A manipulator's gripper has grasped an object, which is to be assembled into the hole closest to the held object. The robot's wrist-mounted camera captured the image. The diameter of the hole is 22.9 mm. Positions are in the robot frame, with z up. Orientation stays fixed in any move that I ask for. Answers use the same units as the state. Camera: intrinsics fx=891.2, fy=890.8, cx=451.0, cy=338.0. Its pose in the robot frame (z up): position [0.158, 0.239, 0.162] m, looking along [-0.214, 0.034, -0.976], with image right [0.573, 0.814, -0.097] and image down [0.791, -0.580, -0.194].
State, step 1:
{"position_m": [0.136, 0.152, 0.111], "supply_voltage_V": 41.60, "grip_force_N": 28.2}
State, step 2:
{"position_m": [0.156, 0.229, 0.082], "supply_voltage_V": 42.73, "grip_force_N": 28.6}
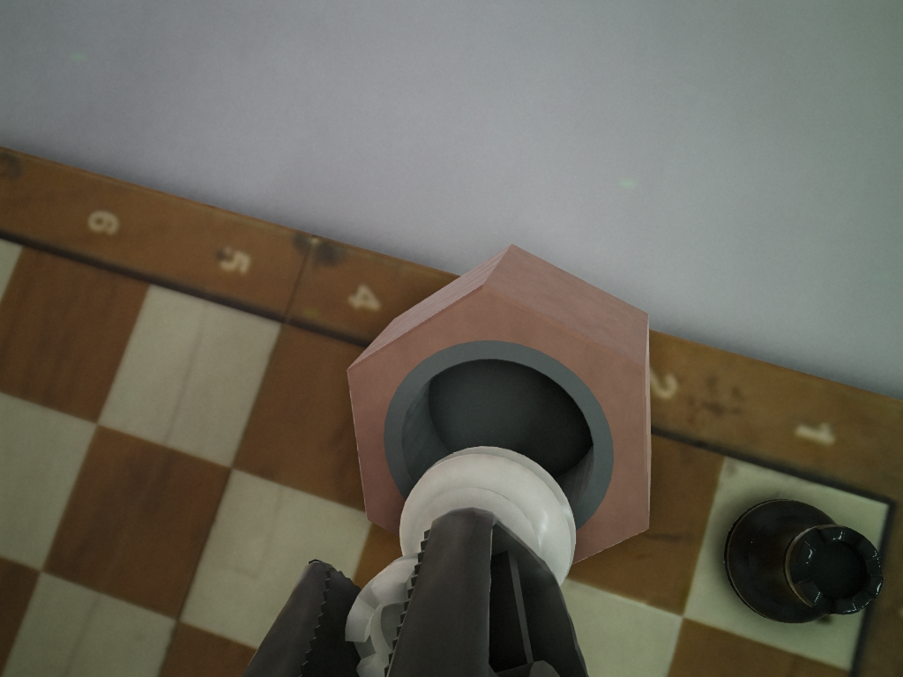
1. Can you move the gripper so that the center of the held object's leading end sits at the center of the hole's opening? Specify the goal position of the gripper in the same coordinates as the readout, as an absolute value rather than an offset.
[0.149, 0.234, 0.073]
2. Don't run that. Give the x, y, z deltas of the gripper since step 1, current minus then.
[0.020, 0.077, -0.029]
